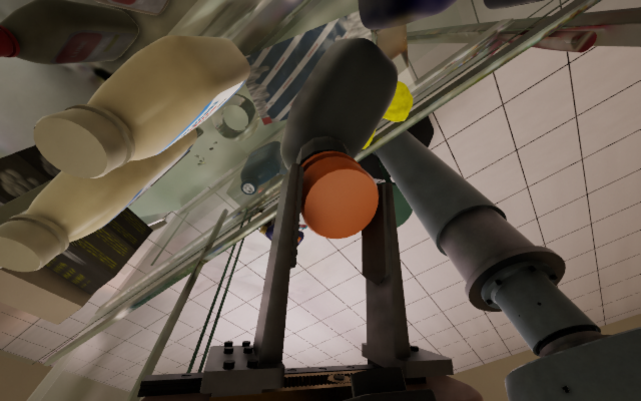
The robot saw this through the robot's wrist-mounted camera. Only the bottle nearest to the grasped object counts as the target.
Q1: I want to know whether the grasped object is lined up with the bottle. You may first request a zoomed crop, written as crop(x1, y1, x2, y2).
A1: crop(260, 120, 380, 240)
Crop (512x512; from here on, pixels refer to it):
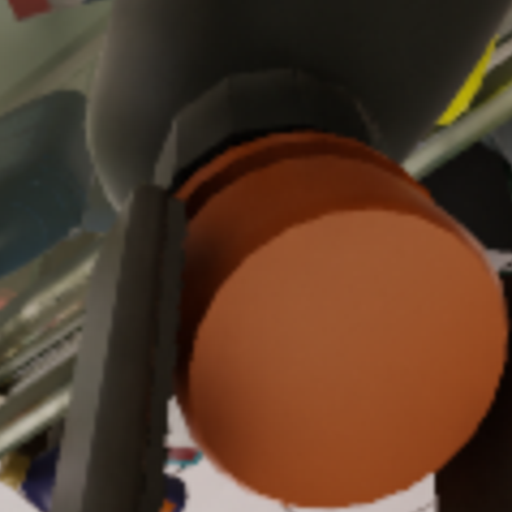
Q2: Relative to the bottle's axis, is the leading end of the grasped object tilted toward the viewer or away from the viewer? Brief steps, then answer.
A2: Leading end at [295, 287]
20 mm back along its center line: [333, 341]
If it were straight, that would be at [307, 363]
The difference has a component of 14.9 px toward the viewer
At about 6.45 px/mm, that's 14.9 / 6.45 = 2.3 mm
Its tail end leans asin(2.3 / 20) = 7° that way, so its leading end points away from the viewer
So: away
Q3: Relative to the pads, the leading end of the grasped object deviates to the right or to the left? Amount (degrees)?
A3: 0 degrees
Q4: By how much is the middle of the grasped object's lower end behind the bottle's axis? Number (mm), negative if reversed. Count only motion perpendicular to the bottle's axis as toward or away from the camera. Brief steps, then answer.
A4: Leading end at [295, 287], bottle at [282, 251]
Gap along the axis ≈ 5.3 mm
Pushed straight on, it lands at [292, 270]
Its miss has a component of 19.9 px away from the viewer
Scale that way ≈ 5.92 px/mm
Offset = 19.9 / 5.92 = 3.4 mm
So: +3.4
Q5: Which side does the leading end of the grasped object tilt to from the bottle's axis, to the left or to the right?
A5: left
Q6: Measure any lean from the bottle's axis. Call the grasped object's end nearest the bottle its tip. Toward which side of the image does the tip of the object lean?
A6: Left
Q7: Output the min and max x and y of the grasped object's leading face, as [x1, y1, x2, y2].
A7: [138, 131, 442, 426]
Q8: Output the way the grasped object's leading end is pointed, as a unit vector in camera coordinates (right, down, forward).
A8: [-0.22, -0.40, 0.89]
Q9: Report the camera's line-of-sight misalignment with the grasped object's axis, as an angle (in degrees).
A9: 25
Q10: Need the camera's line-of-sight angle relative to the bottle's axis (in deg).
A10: 28
